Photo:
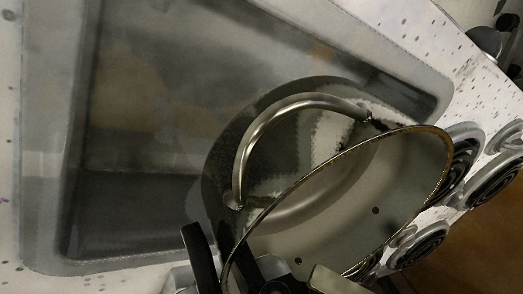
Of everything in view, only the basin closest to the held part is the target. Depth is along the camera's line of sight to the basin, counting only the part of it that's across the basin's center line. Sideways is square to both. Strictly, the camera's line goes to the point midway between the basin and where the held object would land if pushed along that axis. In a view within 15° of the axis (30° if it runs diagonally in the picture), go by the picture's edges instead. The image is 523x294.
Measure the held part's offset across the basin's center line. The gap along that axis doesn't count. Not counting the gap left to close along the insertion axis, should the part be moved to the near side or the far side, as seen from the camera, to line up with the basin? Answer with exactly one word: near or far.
far
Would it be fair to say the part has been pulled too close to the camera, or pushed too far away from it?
pulled
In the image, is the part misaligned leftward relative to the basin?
No
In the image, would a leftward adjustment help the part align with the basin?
Yes
